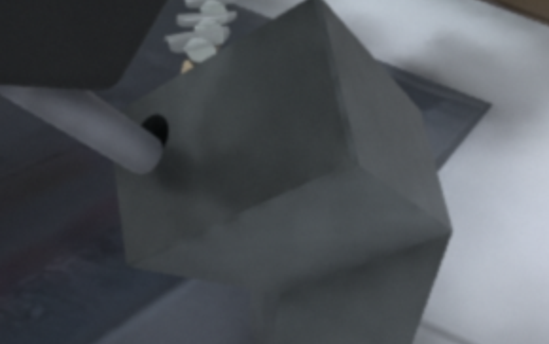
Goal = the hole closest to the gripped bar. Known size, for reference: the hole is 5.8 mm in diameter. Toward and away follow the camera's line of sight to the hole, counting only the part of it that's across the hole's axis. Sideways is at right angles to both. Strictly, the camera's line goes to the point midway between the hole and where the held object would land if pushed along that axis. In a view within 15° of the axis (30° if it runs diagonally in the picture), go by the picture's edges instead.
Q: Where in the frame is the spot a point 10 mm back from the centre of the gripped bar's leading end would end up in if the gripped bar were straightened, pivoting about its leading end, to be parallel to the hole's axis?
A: x=70, y=124
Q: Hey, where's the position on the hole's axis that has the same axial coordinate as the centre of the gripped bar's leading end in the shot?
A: x=138, y=129
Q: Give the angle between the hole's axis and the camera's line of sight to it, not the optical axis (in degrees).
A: 53.0
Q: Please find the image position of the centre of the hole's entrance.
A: x=152, y=135
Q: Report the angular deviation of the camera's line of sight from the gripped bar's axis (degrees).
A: 54.1
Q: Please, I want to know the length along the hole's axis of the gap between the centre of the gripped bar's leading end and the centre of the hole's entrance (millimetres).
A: 2.1
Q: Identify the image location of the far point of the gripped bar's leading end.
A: x=134, y=150
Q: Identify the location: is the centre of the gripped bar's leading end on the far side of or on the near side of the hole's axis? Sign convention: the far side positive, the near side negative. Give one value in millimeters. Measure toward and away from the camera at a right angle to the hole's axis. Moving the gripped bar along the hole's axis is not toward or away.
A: -3.3
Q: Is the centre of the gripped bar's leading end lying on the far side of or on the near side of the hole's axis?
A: Near side
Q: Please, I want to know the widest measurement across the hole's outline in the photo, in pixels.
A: 44
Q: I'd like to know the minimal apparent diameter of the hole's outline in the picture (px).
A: 30
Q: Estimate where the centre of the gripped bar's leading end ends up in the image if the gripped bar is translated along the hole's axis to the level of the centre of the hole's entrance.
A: x=161, y=161
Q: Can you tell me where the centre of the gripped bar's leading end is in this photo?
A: x=147, y=156
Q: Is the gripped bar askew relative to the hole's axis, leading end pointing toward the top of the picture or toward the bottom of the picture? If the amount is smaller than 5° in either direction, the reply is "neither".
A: Down
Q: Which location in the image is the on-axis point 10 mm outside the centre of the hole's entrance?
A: x=80, y=102
